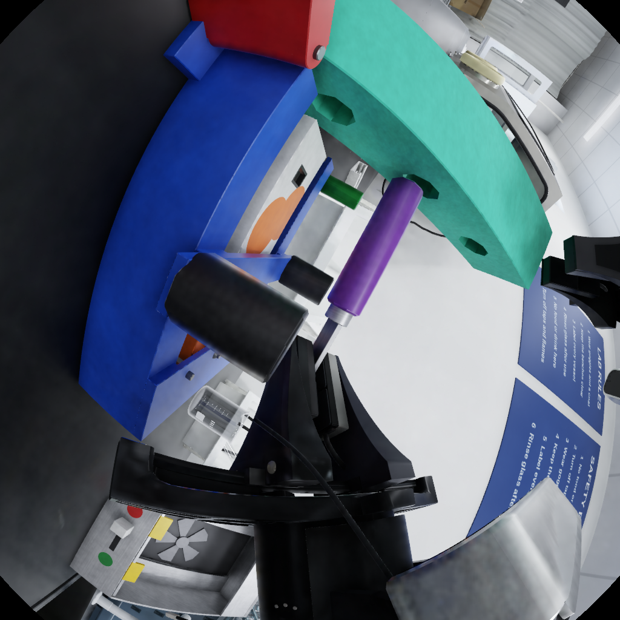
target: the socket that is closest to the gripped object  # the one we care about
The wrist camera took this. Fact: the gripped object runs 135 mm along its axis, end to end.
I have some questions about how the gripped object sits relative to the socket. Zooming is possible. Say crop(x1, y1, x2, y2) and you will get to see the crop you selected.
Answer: crop(320, 120, 500, 300)
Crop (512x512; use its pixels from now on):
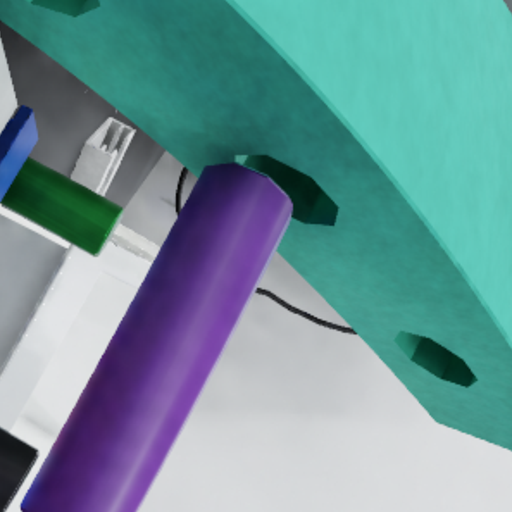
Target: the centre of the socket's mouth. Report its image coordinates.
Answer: (285, 190)
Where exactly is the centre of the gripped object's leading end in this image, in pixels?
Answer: (251, 187)
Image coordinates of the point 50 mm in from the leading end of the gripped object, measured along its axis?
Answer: (132, 411)
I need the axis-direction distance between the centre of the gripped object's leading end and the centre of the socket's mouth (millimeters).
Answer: 2.4 mm
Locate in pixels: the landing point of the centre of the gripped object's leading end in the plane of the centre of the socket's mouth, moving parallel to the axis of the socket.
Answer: (257, 177)
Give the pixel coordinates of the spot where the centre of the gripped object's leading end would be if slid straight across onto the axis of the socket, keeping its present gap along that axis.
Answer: (280, 200)
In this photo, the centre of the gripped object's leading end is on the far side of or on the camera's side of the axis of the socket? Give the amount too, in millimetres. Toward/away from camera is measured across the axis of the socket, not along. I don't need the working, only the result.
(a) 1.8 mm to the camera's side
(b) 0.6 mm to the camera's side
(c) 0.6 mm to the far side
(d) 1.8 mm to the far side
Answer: d
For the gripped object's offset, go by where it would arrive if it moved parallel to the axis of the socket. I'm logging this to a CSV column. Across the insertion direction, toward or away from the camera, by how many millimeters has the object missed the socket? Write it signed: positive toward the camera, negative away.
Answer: -1.8
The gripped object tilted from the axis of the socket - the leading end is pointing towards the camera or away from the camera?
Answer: away
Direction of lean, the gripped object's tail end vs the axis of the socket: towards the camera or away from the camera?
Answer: towards
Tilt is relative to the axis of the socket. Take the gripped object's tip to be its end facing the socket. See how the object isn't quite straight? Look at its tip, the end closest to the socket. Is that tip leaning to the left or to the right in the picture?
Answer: Left
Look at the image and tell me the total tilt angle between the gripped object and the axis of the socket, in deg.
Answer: 4°
